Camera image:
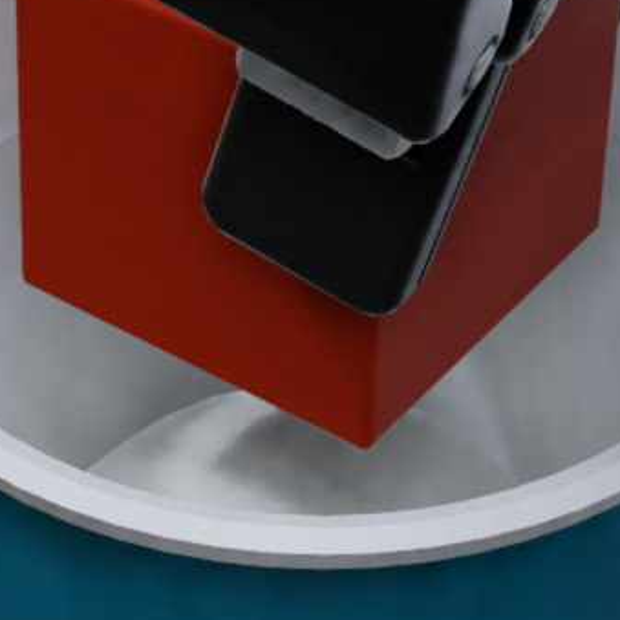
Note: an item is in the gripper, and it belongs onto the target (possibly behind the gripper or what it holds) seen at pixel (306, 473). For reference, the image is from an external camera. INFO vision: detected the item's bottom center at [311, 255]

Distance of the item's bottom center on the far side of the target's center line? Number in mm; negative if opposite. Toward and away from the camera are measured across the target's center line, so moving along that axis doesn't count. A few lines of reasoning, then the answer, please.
Bottom at [311, 255], target at [306, 473]
Gap along the axis ≈ 24.1 mm
Pushed straight on, it lands at [305, 420]
Its miss has a component of 53.6 px to the far side
Scale that way ≈ 6.5 px/mm
Offset = 53.6 / 6.5 = 8.2 mm
Answer: 8.2
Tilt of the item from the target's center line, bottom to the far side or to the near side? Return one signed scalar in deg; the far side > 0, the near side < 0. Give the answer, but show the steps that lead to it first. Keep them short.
Bottom at [311, 255]
10 mm back along its center line: [314, 181]
If it were straight, that would be at [314, 183]
The difference has a component of 1.6 px to the far side
At about 6.36 px/mm, that's 1.6 / 6.36 = 0.3 mm
Its upper end leans asin(0.3 / 10) = 2° that way, so its bottom points to the near side
Answer: -2
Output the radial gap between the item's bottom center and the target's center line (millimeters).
8.3 mm
